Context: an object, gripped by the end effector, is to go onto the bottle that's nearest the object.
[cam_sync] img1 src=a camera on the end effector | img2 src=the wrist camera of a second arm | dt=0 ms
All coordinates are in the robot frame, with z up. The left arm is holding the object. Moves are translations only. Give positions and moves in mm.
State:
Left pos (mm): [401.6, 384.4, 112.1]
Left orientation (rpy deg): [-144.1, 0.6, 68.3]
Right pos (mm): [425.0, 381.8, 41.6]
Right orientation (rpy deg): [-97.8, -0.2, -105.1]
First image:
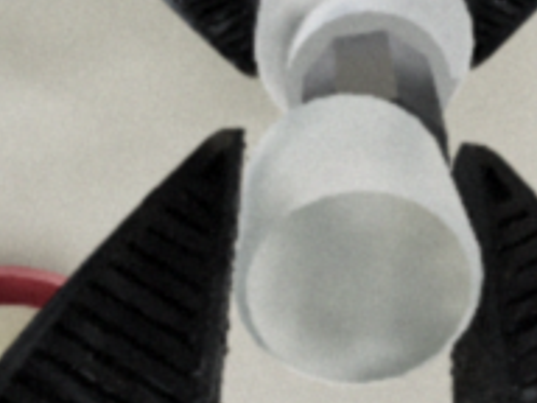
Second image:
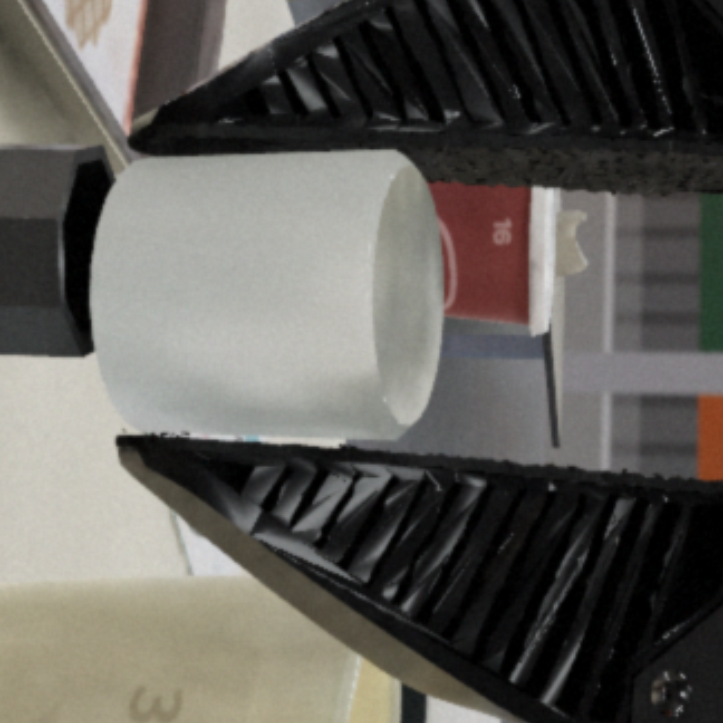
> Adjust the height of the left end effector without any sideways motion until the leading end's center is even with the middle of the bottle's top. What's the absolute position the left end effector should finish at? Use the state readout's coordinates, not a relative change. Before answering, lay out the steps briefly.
Now at [401.6, 384.4, 112.1]
Move by [0.0, 0.0, -6.2]
x: 401.6 + 0.0 = 401.6
y: 384.4 + 0.0 = 384.4
z: 112.1 - 6.2 = 105.9
Final answer: [401.6, 384.4, 105.9]
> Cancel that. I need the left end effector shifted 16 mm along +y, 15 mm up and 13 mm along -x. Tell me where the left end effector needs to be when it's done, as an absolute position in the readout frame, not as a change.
[388.6, 400.4, 127.1]
